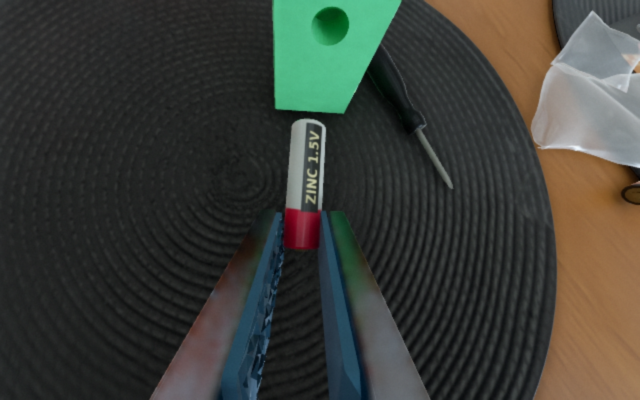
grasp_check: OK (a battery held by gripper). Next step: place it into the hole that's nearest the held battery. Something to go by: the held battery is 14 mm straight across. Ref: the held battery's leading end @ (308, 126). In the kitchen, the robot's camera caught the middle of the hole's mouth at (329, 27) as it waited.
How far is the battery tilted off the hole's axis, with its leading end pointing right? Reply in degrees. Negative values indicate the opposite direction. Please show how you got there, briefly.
Leading end at (308, 126)
50 mm back along its center line: (301, 249)
If it were straight, that would be at (316, 249)
The difference has a component of 15.5 px left
At about 2.66 px/mm, that's 15.5 / 2.66 = 5.8 mm
Its rear end leans asin(5.8 / 50) = 7° that way, so its leading end points right
Final answer: 7
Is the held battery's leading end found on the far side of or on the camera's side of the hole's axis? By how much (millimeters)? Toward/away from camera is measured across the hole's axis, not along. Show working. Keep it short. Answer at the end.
Leading end at (308, 126), hole at (329, 27)
Gap along the axis ≈ 33.5 mm
Pushed straight in, it lands at (304, 57)
Its miss has a component of 27.2 px away from the camera
Scale that way ≈ 2.24 px/mm
Offset = 27.2 / 2.24 = 12.1 mm
Final answer: 12.1 mm to the far side
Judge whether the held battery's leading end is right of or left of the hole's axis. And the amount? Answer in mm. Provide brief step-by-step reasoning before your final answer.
Leading end at (308, 126), hole at (329, 27)
Gap along the axis ≈ 33.5 mm
Pushed straight in, it lands at (304, 57)
Its miss has a component of 27.1 px left
Scale that way ≈ 2.4 px/mm
Offset = 27.1 / 2.4 = 11.3 mm
Final answer: 11.3 mm left
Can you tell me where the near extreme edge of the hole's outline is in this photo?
(329, 6)
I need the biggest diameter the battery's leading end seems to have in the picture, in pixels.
34
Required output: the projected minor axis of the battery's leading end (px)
17
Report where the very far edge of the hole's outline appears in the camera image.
(330, 45)
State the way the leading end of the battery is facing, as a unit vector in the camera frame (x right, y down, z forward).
[0.05, -0.99, 0.16]
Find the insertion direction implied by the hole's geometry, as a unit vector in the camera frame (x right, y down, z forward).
[-0.06, -0.98, 0.19]
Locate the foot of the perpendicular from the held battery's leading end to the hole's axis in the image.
(336, 105)
